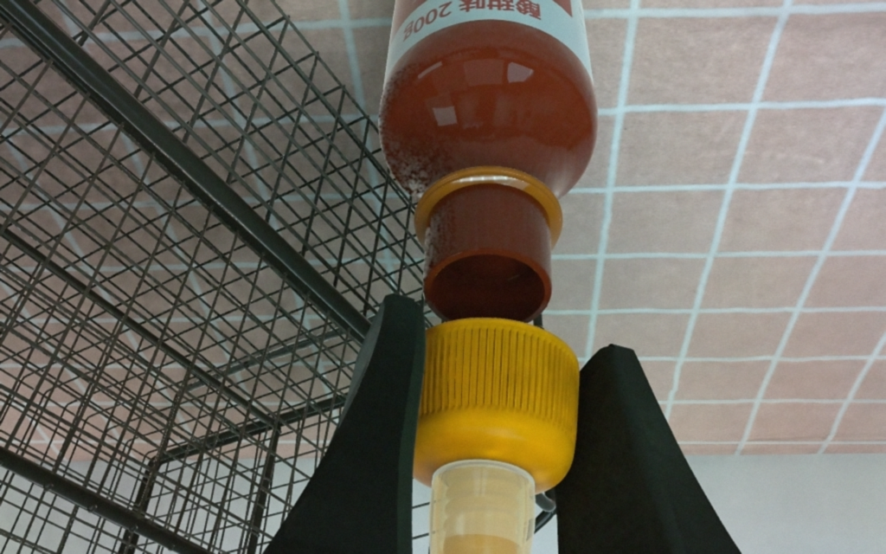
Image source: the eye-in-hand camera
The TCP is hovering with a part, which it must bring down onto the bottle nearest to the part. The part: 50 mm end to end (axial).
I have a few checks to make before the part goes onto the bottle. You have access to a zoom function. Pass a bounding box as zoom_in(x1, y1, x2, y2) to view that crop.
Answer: zoom_in(160, 4, 710, 554)
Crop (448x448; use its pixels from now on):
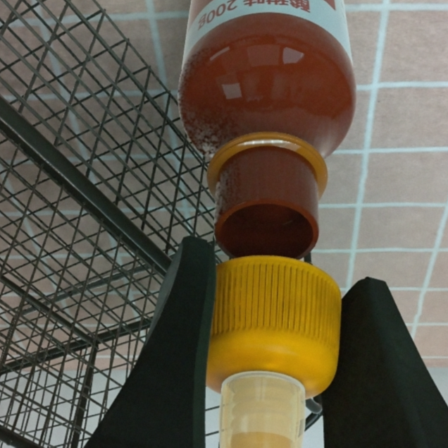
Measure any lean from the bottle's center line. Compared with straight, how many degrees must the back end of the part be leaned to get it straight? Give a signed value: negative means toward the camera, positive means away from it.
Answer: -5°
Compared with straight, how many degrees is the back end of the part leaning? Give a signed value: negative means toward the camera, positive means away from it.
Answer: +5°
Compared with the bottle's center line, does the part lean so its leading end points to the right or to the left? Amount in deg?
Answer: right, 2 deg
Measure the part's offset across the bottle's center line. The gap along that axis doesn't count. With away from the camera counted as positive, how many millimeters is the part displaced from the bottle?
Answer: 5.9 mm
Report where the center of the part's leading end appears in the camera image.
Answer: x=267, y=294
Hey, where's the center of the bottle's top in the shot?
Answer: x=266, y=235
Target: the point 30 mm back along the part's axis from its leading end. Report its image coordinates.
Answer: x=262, y=428
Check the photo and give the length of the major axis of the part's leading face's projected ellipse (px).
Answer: 145 px
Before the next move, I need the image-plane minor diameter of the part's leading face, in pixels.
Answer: 75 px
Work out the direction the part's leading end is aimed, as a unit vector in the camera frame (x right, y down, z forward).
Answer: [0.07, -0.80, 0.60]
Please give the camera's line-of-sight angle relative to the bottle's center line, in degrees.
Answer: 49 deg
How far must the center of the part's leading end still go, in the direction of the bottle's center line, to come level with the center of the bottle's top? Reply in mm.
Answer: 12.3 mm
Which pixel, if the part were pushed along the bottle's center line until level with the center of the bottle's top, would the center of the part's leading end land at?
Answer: x=267, y=252
